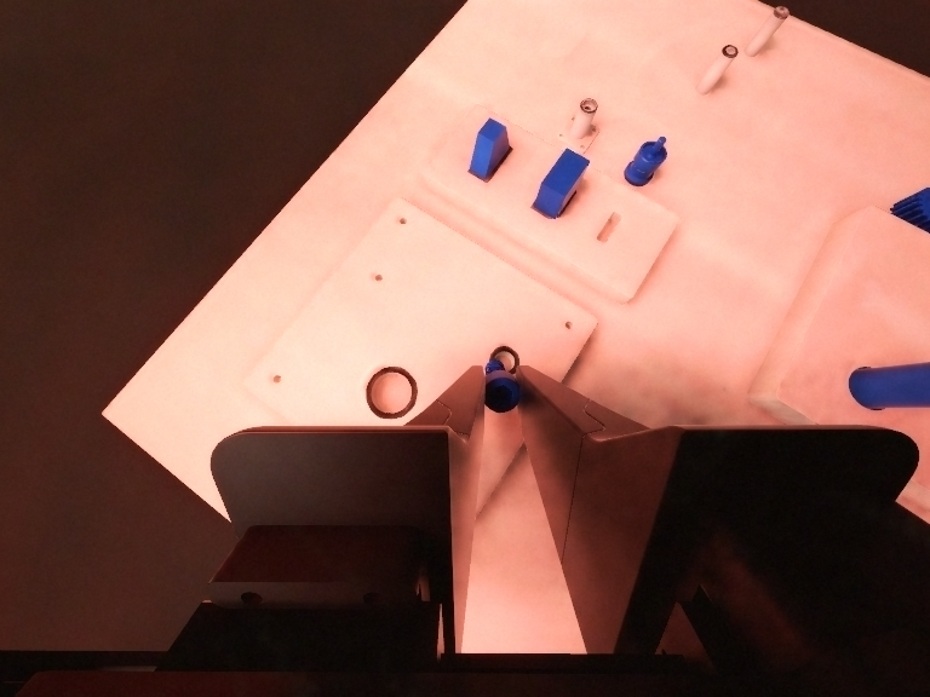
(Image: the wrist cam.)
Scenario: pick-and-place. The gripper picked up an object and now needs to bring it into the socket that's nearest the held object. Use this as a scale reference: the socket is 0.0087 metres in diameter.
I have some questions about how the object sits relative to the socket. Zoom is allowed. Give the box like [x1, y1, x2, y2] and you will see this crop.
[430, 280, 560, 410]
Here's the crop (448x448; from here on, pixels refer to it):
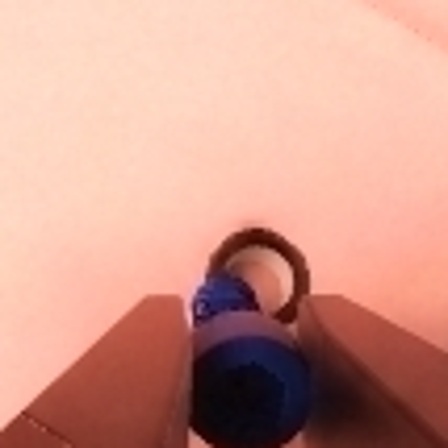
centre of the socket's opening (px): (258, 280)
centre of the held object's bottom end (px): (224, 306)
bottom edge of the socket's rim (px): (259, 315)
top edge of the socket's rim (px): (257, 245)
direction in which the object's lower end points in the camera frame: [0.01, -0.25, 0.97]
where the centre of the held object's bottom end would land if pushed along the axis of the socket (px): (221, 310)
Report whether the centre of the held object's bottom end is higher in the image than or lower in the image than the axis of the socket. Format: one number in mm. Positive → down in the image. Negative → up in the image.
+3.8
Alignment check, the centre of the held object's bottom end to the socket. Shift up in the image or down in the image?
up
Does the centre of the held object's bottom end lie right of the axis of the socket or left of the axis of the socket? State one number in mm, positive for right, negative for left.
-4.6
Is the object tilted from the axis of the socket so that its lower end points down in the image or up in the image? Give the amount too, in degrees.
up, 26°
